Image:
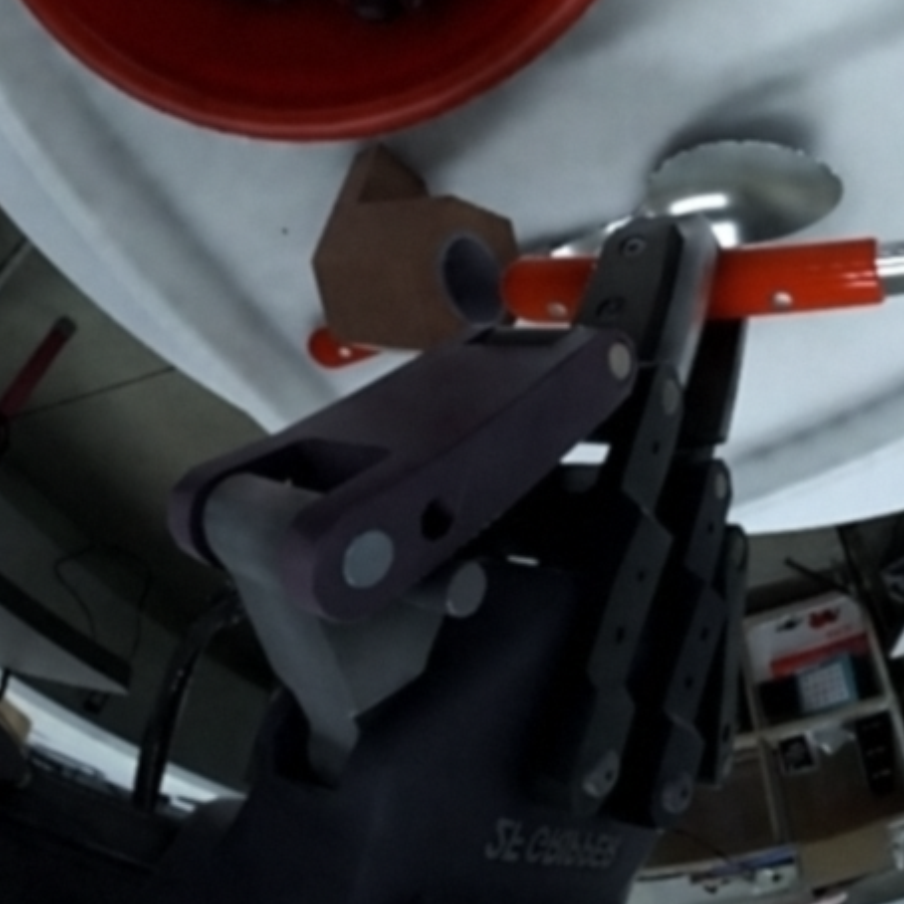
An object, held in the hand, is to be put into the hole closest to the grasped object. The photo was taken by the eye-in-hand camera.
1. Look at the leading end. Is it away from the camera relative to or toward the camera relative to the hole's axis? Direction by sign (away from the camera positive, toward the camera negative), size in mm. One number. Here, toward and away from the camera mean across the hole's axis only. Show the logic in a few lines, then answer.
Leading end at (506, 291), hole at (474, 281)
Gap along the axis ≈ 2.6 mm
Pushed straight in, it lands at (498, 291)
Its miss has a component of 24.5 px away from the camera
Scale that way ≈ 2.84 px/mm
Offset = 24.5 / 2.84 = 8.6 mm
Answer: +8.6
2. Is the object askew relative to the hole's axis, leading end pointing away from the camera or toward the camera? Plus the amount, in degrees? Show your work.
If it were straight, the object would be seen about 49° from end-on
It's seen about 54° from end-on
Its rear end leans 54 - 49 = 5° away from the camera, so its leading end points toward the camera
Answer: 5° toward
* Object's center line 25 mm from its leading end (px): (598, 290)
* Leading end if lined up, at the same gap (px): (482, 281)
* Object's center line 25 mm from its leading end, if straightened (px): (594, 290)
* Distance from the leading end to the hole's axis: 9.0 mm
